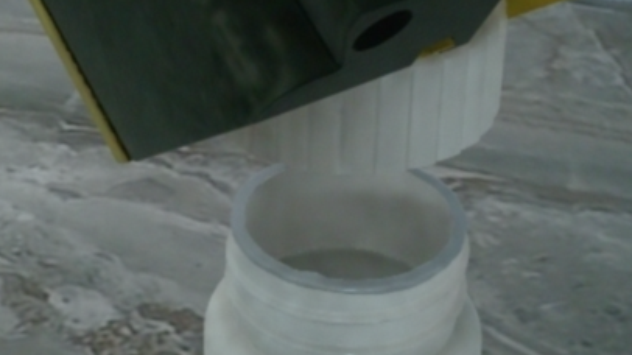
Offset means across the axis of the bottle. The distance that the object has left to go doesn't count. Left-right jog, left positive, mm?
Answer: -0.9 mm
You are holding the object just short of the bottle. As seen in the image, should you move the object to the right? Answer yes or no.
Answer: Yes
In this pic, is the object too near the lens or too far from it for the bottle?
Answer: Too near
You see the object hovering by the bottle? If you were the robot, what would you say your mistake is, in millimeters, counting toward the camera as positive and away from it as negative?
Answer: +3.4 mm
